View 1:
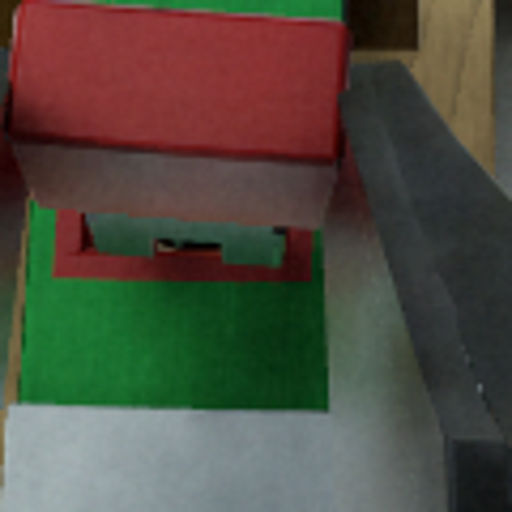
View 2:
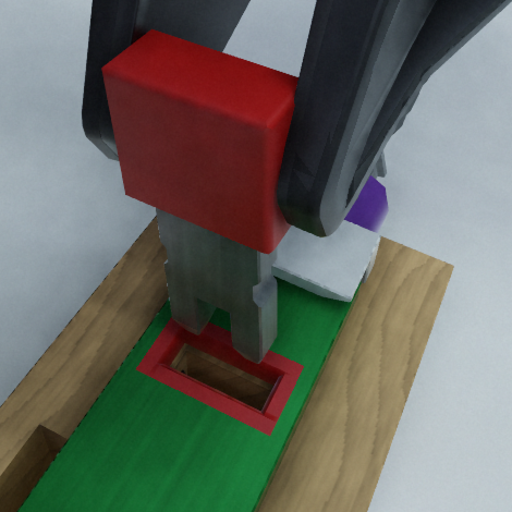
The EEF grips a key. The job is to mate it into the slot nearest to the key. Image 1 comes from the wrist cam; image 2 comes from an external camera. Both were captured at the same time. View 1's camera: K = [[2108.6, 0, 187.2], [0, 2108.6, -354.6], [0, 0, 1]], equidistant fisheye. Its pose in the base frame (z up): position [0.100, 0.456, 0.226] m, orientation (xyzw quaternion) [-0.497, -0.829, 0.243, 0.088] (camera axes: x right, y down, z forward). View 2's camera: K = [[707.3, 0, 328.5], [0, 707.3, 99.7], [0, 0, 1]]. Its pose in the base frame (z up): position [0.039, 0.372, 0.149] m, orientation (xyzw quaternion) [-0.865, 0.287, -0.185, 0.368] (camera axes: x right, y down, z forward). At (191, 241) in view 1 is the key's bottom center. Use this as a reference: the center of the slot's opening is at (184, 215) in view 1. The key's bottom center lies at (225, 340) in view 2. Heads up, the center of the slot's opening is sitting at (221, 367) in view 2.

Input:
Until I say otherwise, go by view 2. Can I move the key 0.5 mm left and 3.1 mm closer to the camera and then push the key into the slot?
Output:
No. Swing the key's back end 3 deg right and 3 deg closer to the camera, pivoting on its bottom. Roll it 3 deg counterclockwise, as seen from its back end. Then make that move, and push it straight in.
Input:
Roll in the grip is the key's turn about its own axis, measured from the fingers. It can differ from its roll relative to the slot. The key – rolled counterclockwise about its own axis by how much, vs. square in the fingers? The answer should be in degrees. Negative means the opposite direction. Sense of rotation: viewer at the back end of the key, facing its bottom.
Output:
-2
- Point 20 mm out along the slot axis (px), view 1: (160, 156)
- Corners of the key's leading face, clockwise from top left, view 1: (111, 216), (275, 229), (272, 266), (107, 253)
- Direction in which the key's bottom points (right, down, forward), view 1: [0.02, 0.47, 0.88]
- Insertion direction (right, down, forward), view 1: [0.09, 0.49, 0.87]
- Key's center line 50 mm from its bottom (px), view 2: (205, 86)
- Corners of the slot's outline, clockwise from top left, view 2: (183, 327), (281, 373), (262, 411), (160, 362)
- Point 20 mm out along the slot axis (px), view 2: (222, 295)
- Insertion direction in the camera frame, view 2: [-0.11, 0.74, 0.66]
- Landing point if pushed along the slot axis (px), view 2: (225, 349)
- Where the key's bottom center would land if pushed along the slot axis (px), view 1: (194, 248)
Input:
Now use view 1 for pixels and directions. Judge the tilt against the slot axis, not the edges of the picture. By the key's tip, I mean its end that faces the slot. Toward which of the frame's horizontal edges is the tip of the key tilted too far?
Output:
Toward the top edge
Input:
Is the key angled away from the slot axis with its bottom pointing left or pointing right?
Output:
Left
